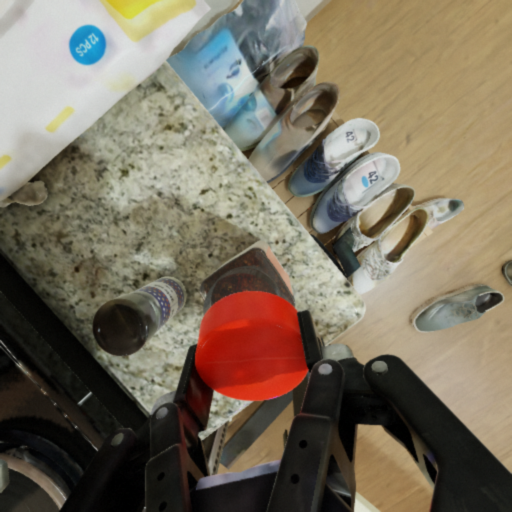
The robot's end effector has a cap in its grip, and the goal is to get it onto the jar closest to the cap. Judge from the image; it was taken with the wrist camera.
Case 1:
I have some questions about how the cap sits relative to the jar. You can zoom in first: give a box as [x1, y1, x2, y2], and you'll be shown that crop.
[140, 220, 320, 400]
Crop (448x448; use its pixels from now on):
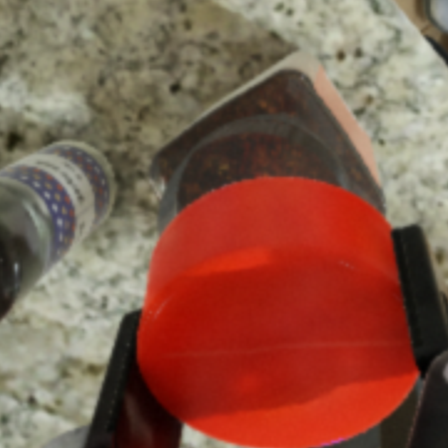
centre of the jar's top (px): (253, 229)
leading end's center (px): (278, 279)
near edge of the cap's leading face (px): (319, 177)
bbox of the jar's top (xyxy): [156, 132, 352, 324]
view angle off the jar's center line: 18°
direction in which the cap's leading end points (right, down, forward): [-0.02, -0.49, 0.87]
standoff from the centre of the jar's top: 30 mm
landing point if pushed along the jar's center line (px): (287, 236)
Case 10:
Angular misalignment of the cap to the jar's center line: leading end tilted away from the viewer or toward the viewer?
toward
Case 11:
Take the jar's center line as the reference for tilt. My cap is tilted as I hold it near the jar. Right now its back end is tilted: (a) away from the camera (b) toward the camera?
a
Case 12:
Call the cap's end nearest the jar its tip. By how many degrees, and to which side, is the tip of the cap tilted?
10° to the left
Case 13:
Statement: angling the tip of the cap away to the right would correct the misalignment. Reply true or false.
true
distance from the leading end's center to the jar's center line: 9 mm
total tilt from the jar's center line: 23°
